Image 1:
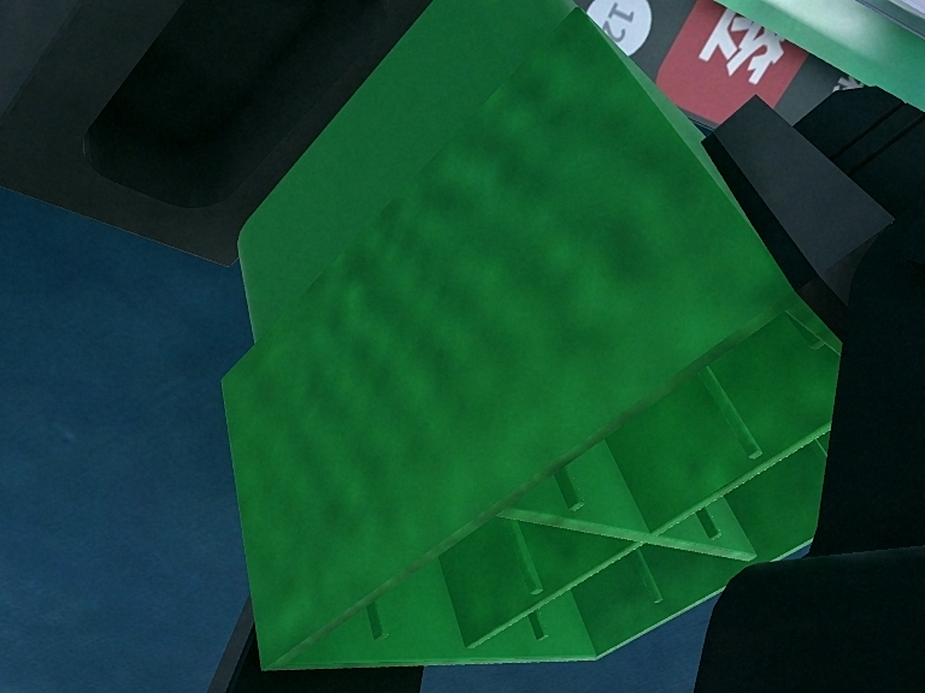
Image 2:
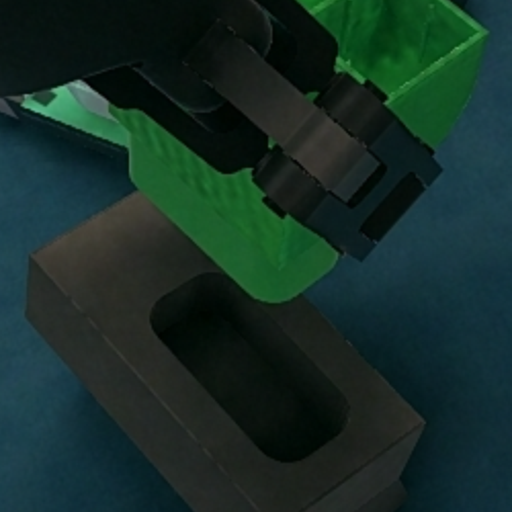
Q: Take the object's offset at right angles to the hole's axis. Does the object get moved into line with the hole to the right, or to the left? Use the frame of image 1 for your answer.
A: left

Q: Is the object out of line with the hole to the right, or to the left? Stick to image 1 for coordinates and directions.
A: right

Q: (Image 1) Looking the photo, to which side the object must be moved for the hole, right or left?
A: Left

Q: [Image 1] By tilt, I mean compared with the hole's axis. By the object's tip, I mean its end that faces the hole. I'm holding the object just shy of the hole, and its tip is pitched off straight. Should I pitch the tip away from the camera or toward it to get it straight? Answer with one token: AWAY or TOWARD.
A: TOWARD

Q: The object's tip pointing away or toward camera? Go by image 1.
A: away

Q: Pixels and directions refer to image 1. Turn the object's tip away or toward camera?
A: toward

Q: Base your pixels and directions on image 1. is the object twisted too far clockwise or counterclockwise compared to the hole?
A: counterclockwise

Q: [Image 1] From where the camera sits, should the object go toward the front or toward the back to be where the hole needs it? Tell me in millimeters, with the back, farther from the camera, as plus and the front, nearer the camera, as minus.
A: +8.2 mm
